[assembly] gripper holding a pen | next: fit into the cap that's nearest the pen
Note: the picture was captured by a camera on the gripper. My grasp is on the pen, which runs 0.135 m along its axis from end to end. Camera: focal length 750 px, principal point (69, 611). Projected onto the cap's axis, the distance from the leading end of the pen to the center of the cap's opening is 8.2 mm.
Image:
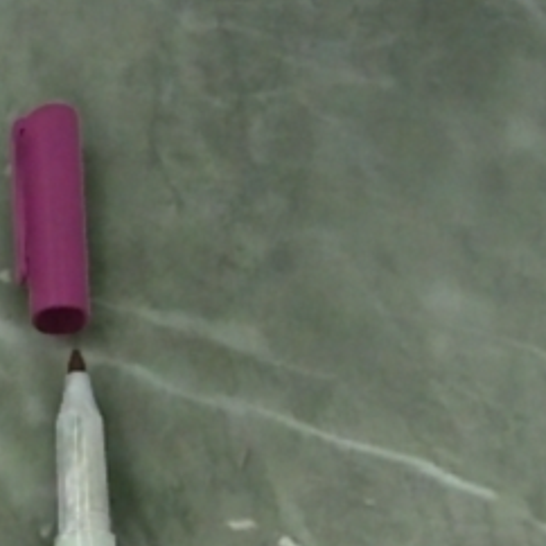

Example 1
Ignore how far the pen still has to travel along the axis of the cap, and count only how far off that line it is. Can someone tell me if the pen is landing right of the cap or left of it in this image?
It's landing right of it.
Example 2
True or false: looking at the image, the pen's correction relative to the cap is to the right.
False
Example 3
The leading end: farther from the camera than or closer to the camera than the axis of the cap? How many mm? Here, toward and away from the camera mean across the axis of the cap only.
4.5 mm closer
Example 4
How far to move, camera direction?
4.5 mm away from the camera.
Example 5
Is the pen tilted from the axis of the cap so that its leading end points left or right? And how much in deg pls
1° right
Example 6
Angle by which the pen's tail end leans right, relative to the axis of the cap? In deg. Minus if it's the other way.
-1
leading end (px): (75, 349)
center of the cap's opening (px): (60, 321)
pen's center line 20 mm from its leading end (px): (80, 454)
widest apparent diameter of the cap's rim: 50 px
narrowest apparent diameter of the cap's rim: 27 px
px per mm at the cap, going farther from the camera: 2.9
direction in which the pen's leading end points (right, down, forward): [-0.04, -0.98, 0.22]
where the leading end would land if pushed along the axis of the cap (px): (73, 306)
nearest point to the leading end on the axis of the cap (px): (62, 362)
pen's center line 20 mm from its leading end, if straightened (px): (82, 457)
